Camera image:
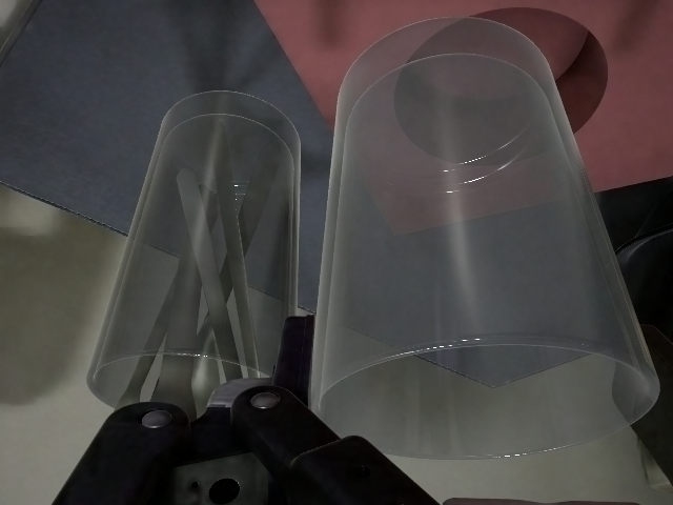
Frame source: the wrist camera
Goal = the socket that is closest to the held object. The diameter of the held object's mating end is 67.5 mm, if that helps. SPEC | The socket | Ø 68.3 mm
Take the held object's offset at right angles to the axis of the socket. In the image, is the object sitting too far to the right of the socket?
No

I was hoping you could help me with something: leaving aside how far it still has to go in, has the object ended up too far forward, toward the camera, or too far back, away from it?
forward

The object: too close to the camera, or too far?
Too close

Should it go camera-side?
No.
